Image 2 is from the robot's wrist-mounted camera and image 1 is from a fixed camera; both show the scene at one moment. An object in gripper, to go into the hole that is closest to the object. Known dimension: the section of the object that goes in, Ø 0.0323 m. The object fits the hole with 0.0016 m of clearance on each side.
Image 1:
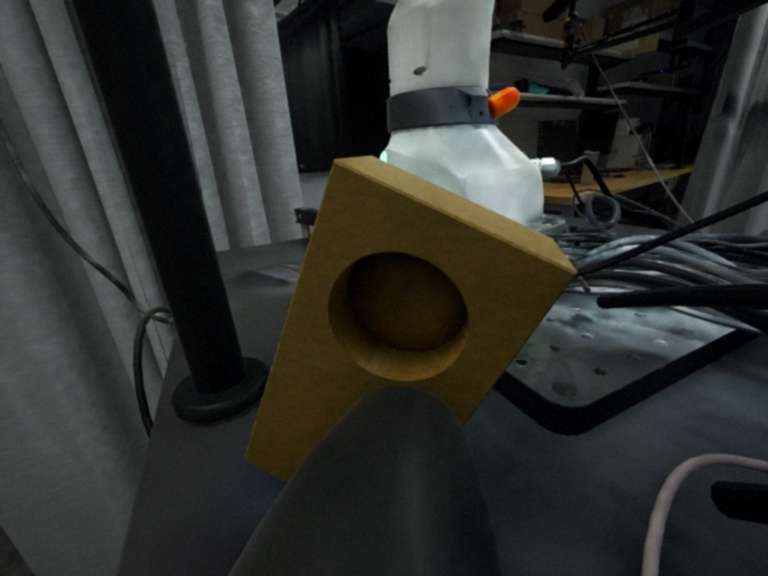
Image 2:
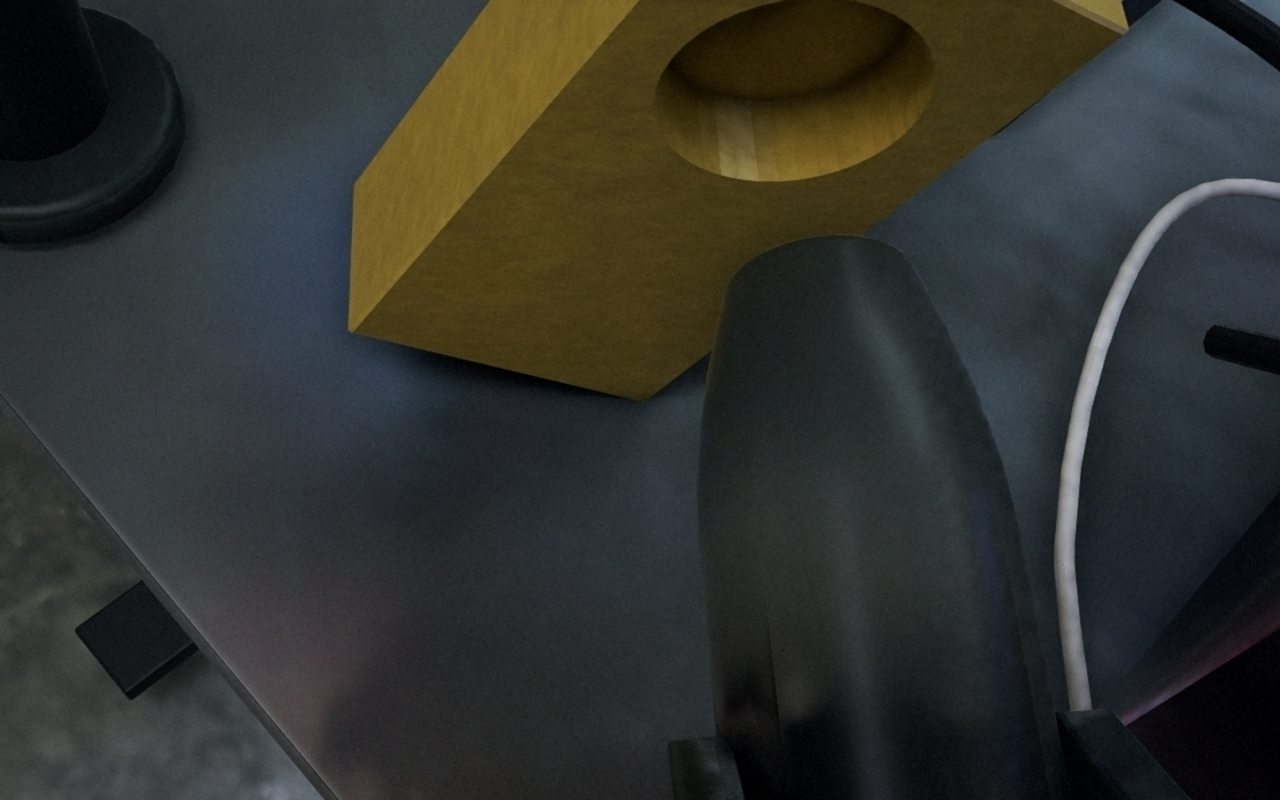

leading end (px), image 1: (407,425)
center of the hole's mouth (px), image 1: (394,321)
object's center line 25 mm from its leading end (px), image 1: (380,549)
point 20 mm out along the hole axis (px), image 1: (371,368)
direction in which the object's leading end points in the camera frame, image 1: [0.23, -0.43, 0.87]
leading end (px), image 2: (817,275)
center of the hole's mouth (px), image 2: (793,97)
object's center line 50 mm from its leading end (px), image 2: (870,644)
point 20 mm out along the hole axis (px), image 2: (811,229)
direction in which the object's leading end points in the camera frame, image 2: [-0.08, -0.91, 0.40]
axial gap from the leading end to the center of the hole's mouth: 15 mm
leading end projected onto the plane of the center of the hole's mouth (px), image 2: (804,183)
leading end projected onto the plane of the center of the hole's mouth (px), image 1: (418,383)
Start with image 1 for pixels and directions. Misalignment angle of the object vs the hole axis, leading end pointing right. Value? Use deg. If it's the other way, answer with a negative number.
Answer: -3
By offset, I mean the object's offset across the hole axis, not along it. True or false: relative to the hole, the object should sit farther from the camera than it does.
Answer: False
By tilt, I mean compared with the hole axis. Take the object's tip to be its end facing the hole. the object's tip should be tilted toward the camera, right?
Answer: no
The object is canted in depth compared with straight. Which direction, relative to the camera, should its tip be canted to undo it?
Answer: Away from the camera
